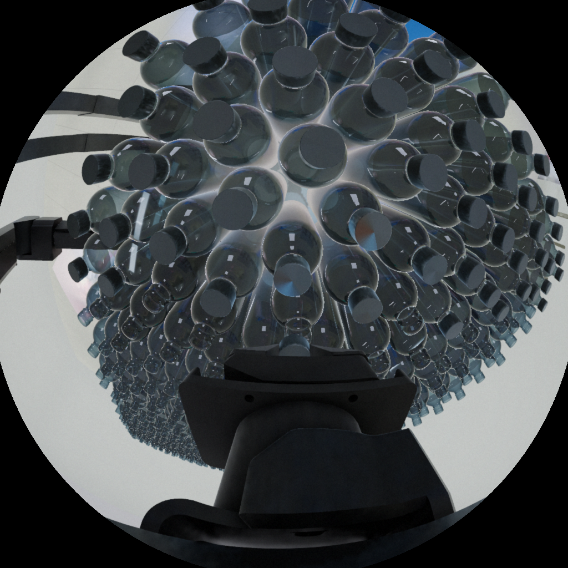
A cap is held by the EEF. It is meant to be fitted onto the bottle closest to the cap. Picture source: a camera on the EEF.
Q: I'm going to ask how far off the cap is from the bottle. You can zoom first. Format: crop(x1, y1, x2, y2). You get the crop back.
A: crop(240, 290, 340, 390)
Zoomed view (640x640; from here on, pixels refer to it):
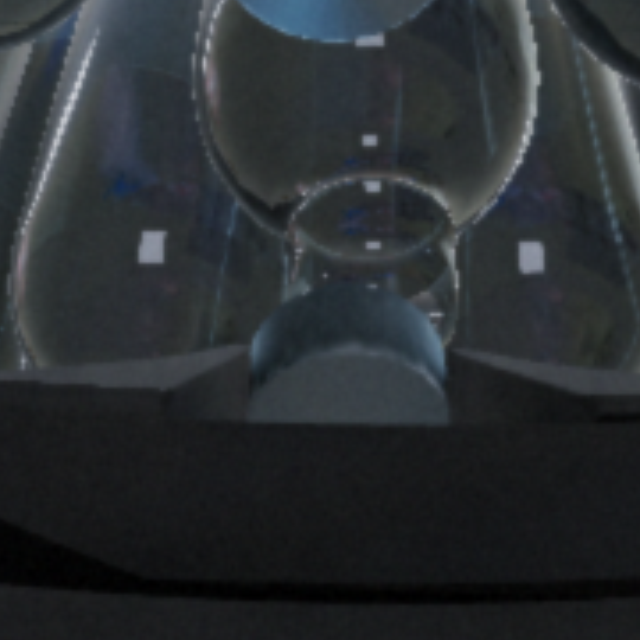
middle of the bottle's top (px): (373, 321)
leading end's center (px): (346, 365)
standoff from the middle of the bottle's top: 5 mm
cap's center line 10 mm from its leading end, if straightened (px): (346, 418)
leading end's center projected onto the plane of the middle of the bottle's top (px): (346, 340)
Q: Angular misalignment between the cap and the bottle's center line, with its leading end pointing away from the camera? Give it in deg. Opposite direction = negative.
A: 14
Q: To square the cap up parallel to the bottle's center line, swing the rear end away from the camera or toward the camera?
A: away
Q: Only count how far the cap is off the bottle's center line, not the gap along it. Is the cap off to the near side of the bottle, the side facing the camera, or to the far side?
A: far
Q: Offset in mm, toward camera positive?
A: -4 mm
